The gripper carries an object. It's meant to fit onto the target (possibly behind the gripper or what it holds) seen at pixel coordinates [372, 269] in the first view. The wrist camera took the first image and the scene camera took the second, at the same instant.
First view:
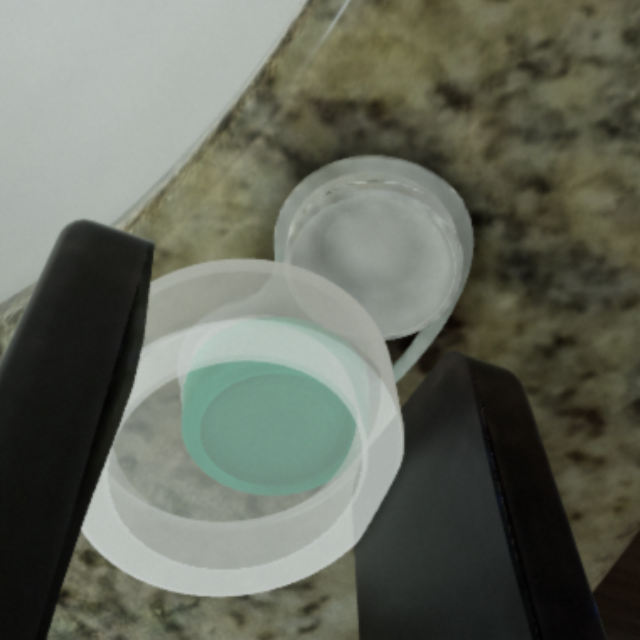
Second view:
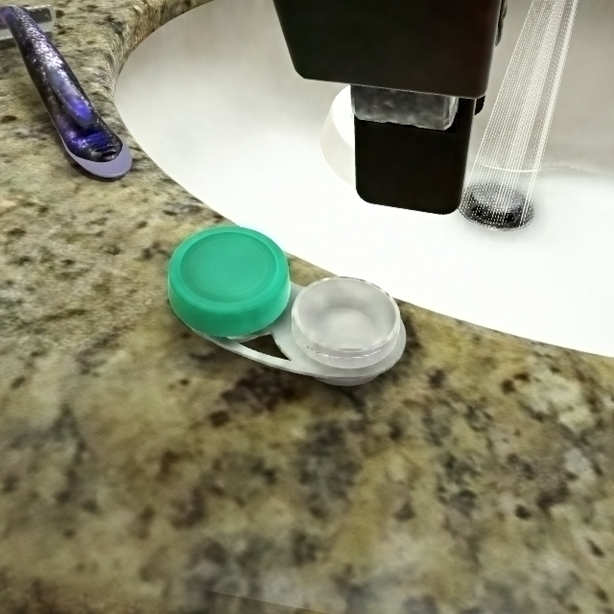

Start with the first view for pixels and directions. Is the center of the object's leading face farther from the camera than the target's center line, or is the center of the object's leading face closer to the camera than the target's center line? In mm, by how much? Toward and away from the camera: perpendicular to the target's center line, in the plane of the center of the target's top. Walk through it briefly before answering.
The first view: leading end at x=236, y=401, target at x=372, y=269
The second view: leading end at x=388, y=151, target at x=346, y=311
Let g be the gap along the axis, d the offset away from the first view's camera, and s the offset to the right in the first view
s ≈ -14.5 mm
In the first view it looks 13.0 mm out along the axis: 0.56 g + 0.82 d + 0.1 s = 13.0
In the second view it looks 37.6 mm out along the axis: 0.72 g - 0.15 d - 0.68 s = 37.6
Solving: g = 36.9 mm, d = -7.6 mm
Answer: closer, 7.6 mm
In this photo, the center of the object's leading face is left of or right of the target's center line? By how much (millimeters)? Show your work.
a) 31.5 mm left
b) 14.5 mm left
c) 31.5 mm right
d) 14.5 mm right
Leading end at x=236, y=401, target at x=372, y=269
Gap along the axis ≈ 36.9 mm
Pushed straight on, it lands at x=281, y=213
Its miss has a component of 96.9 px left
Scale that way ≈ 6.69 px/mm
Offset = 96.9 / 6.69 = 14.5 mm
Answer: b
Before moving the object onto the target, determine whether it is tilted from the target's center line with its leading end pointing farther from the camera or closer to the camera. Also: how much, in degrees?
farther, 6°
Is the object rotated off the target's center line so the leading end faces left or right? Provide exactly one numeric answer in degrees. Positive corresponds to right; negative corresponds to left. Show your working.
Leading end at x=236, y=401
10 mm back along its center line: x=238, y=479
If it were straight, that would be at x=215, y=488
The difference has a component of 21.9 px right
At about 11.57 px/mm, that's 21.9 / 11.57 = 1.9 mm
Its tail end leans asin(1.9 / 10) = 11° that way, so its leading end points left
Answer: -11
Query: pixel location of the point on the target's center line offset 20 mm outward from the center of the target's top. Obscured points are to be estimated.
x=372, y=362
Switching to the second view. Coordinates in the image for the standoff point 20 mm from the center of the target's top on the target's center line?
x=355, y=249
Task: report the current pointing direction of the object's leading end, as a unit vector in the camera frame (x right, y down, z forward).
[-0.17, 0.57, 0.80]
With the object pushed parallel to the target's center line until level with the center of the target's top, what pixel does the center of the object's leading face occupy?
x=368, y=272
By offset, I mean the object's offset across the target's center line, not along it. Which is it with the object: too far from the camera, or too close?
Too far from the camera, 15.9 mm.
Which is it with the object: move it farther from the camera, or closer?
Move it closer to the camera, 15.9 mm.
